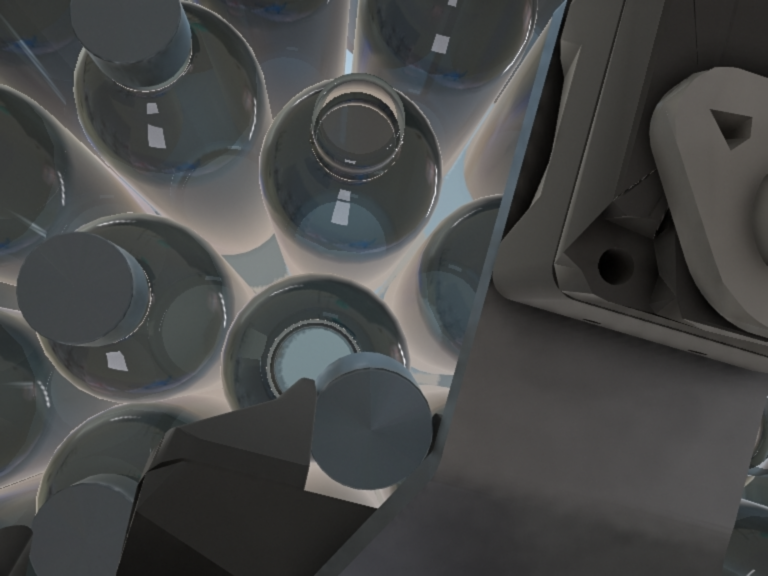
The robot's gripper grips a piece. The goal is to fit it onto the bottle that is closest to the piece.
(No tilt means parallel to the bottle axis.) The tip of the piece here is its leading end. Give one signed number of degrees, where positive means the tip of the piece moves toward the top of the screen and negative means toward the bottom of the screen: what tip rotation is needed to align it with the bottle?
-13.1

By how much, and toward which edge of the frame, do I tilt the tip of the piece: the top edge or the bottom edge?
13.1° toward the bottom edge

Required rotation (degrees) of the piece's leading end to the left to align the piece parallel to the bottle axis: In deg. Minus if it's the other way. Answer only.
-1.2

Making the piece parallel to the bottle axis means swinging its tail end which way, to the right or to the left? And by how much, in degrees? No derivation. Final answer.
1.2° left

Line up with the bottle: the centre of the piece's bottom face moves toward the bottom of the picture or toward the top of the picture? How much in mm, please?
9.9 mm up

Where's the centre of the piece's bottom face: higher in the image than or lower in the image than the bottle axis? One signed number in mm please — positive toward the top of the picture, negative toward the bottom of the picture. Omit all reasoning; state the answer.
-9.9

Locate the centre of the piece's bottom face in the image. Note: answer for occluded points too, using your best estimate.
(365, 408)

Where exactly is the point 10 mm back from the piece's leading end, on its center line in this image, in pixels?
(368, 421)

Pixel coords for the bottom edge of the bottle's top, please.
(314, 416)

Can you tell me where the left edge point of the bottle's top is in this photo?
(265, 367)

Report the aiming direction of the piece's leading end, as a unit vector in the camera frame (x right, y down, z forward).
[-0.10, -0.13, 0.99]

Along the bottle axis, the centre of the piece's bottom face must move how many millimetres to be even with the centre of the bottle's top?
Unclear from nearly end-on: about 5 to 26 mm. A side view would help.

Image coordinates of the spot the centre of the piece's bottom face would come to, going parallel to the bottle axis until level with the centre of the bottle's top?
(362, 406)

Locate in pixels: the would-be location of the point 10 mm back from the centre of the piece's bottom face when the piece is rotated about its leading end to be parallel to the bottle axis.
(367, 411)

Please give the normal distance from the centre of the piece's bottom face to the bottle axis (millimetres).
15.8
